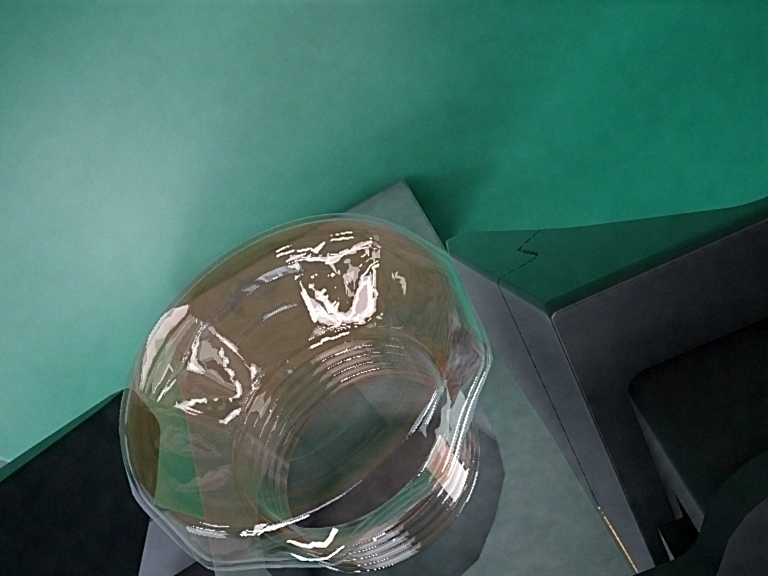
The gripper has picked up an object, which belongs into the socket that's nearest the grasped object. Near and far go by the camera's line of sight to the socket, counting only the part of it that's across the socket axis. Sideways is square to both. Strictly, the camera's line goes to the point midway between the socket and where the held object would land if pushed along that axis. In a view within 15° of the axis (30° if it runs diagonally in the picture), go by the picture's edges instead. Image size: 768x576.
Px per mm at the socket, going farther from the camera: 4.1
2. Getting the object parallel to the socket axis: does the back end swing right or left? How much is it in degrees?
Left, 1.5°
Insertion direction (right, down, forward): [0.38, 0.57, 0.73]
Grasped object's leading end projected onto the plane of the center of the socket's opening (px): [391, 481]
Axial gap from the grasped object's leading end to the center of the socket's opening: 9 mm
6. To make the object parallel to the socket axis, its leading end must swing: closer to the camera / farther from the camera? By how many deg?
Farther, 0.9°
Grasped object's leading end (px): [374, 463]
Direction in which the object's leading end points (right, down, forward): [0.37, 0.59, 0.72]
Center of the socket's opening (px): [373, 484]
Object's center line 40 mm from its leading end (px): [282, 358]
